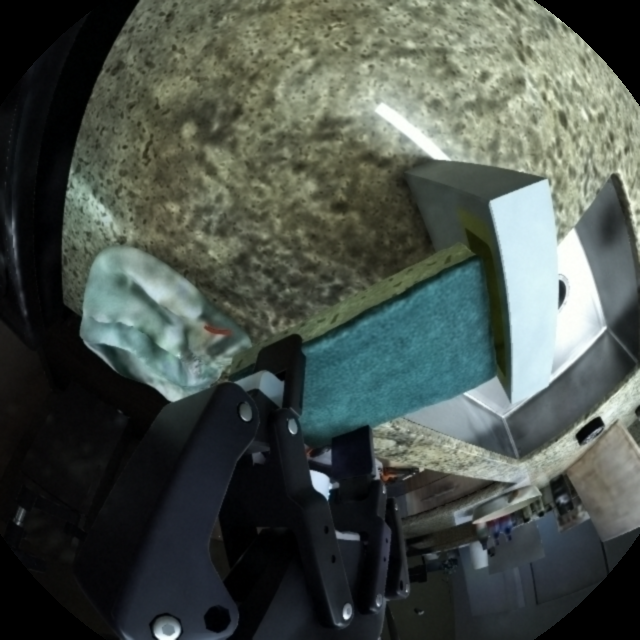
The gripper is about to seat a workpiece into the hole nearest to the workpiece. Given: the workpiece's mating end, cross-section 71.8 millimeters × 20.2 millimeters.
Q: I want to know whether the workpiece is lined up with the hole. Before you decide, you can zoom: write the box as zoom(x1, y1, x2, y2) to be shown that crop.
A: zoom(210, 160, 540, 490)
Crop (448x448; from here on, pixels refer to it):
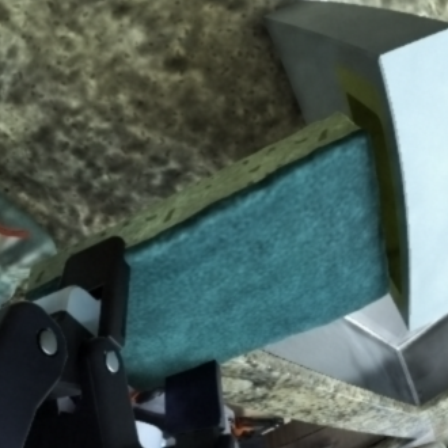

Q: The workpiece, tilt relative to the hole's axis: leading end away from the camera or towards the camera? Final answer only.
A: Away

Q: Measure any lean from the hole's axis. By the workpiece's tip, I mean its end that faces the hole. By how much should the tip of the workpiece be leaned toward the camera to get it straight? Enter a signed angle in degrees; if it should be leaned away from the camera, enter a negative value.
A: 2.3°

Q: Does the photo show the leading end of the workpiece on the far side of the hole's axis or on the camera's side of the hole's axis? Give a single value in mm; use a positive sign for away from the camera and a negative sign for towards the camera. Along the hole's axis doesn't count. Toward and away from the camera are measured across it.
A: +3.2

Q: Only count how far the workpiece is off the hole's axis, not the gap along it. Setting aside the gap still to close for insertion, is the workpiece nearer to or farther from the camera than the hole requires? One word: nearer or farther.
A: farther

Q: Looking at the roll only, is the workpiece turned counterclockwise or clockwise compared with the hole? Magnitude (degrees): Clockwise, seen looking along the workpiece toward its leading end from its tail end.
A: Clockwise, 0.3 degrees
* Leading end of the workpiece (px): (374, 209)
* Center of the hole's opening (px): (381, 204)
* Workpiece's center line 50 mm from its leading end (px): (243, 273)
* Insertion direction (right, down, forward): [0.87, -0.38, -0.32]
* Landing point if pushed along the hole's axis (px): (379, 207)
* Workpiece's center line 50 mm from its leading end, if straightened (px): (241, 265)
